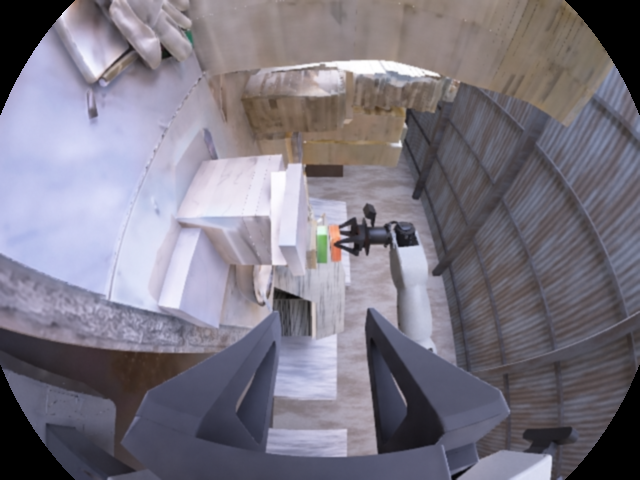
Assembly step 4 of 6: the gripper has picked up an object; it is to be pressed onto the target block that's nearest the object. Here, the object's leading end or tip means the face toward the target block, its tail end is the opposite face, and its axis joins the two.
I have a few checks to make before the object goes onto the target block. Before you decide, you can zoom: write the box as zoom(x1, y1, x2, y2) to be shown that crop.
zoom(270, 200, 370, 300)
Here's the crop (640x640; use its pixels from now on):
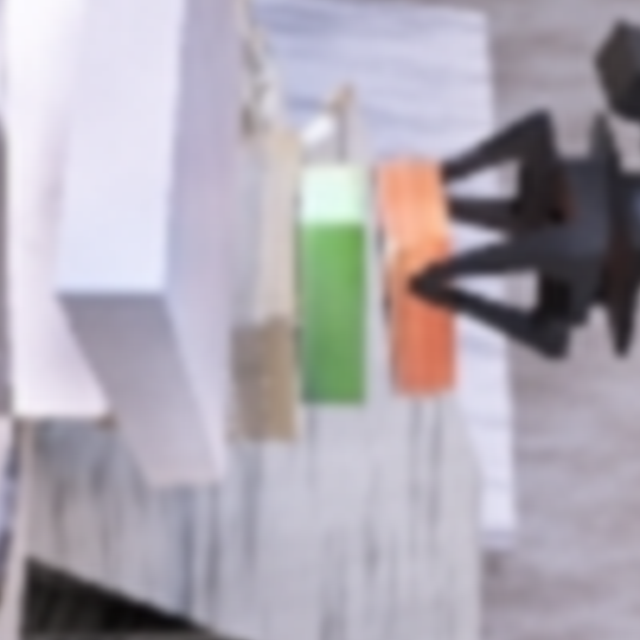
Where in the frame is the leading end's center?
(383, 281)
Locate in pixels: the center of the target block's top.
(366, 284)
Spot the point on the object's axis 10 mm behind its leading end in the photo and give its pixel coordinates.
(404, 279)
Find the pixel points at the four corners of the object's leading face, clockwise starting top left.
(372, 163), (381, 247), (394, 397), (385, 311)
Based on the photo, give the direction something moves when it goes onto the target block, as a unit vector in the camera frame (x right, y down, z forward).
[-1.00, 0.00, 0.03]
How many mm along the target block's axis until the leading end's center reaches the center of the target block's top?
Unclear from this far: about 0 to 43 mm. A closer look would settle it.
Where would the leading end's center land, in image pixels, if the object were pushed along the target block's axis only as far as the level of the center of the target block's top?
(366, 281)
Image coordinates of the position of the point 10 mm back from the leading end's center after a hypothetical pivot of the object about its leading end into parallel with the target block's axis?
(404, 281)
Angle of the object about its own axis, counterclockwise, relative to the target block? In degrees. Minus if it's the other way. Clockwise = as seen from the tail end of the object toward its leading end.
+13
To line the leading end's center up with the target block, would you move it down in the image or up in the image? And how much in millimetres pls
Can't tell exactly from this view: somewhere between 8.0 mm up and 5.0 mm down. A closer look or another angle would help.
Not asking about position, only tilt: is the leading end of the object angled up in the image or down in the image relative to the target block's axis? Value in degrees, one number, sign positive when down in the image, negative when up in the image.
+6
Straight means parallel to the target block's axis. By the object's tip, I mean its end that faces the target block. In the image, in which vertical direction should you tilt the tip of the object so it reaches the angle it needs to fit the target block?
Up
